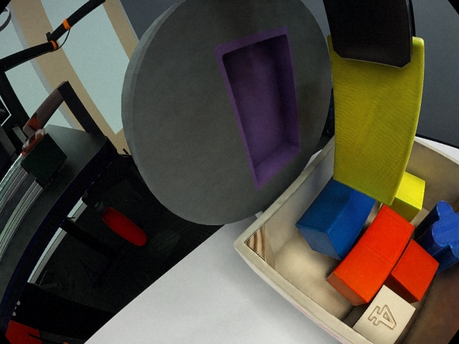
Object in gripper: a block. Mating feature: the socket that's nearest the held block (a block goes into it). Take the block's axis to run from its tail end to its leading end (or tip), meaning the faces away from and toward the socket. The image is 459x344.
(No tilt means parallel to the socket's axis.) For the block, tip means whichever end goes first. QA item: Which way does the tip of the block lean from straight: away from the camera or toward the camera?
The tip leans 3° away from the camera.
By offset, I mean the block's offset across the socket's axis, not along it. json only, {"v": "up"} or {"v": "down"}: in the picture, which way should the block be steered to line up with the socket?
{"v": "down"}
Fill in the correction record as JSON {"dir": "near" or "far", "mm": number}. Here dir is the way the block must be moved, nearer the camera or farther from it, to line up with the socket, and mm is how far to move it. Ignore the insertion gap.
{"dir": "near", "mm": 14.0}
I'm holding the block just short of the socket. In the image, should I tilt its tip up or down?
Up
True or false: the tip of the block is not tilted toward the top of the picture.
True
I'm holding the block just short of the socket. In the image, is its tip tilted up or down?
Down
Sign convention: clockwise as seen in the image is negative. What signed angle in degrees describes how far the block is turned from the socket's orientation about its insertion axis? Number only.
-3
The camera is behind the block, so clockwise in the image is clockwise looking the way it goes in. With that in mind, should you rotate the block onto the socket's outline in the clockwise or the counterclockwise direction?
Rotate it in the counterclockwise direction.
